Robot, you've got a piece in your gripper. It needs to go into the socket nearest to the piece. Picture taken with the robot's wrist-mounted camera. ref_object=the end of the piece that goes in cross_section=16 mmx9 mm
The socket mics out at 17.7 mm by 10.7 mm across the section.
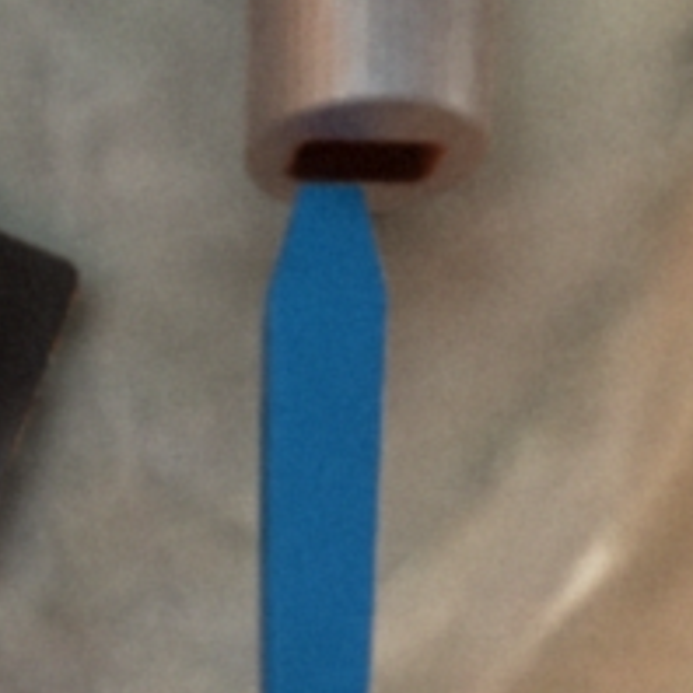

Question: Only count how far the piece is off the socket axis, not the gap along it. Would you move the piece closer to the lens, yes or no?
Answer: Yes
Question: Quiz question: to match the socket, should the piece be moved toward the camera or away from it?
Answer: Toward it
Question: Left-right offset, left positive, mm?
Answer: 4.6 mm
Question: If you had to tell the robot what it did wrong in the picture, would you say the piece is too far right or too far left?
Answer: I'd say it's too far left.
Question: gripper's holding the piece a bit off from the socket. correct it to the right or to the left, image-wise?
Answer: to the right
